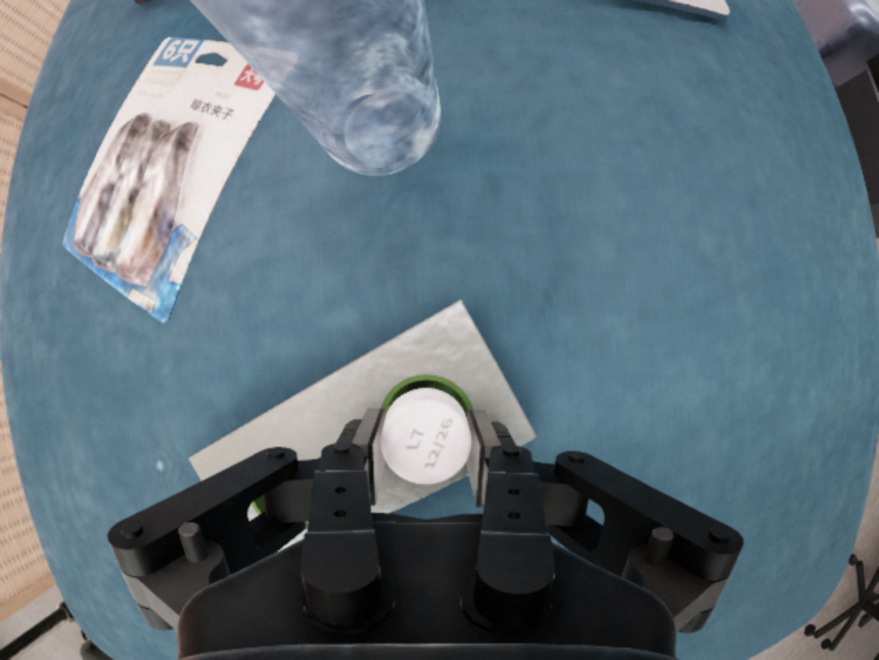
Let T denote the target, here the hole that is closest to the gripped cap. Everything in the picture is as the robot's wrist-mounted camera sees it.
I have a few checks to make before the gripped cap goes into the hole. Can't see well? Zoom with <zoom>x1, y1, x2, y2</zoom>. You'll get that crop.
<zoom>370, 360, 510, 500</zoom>
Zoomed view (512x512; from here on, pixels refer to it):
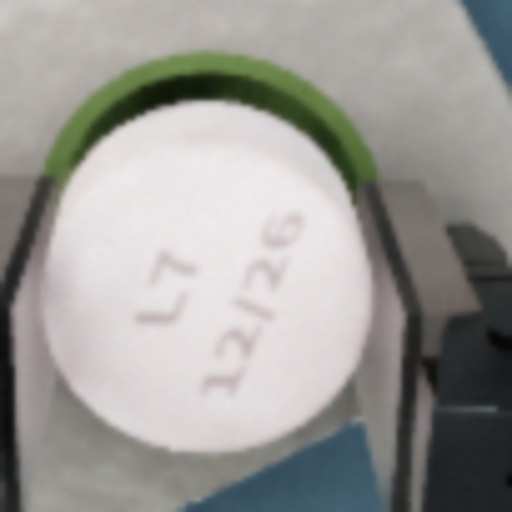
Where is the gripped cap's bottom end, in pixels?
(206, 249)
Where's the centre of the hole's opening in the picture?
(209, 226)
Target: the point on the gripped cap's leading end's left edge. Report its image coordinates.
(54, 249)
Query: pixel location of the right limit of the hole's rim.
(366, 226)
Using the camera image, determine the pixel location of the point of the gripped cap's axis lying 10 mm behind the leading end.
(207, 279)
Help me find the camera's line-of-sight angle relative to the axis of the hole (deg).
14
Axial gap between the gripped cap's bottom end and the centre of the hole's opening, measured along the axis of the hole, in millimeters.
Unclear when looking along the axis: probably 2 to 19 mm. A look from the side would settle it.
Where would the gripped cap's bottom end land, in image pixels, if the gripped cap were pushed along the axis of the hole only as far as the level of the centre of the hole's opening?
(210, 229)
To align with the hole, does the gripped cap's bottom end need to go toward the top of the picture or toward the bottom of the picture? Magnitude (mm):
0.4 mm up
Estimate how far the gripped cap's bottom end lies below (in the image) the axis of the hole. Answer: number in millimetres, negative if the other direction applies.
0.4
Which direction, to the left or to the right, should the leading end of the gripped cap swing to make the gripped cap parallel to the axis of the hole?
right
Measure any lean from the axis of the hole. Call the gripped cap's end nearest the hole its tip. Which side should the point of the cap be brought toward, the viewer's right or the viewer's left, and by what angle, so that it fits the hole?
The viewer's right, 4°
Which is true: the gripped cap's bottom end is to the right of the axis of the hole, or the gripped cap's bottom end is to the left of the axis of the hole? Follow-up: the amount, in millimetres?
0.1 mm right
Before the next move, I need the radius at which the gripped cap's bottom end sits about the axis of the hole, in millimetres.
0.4
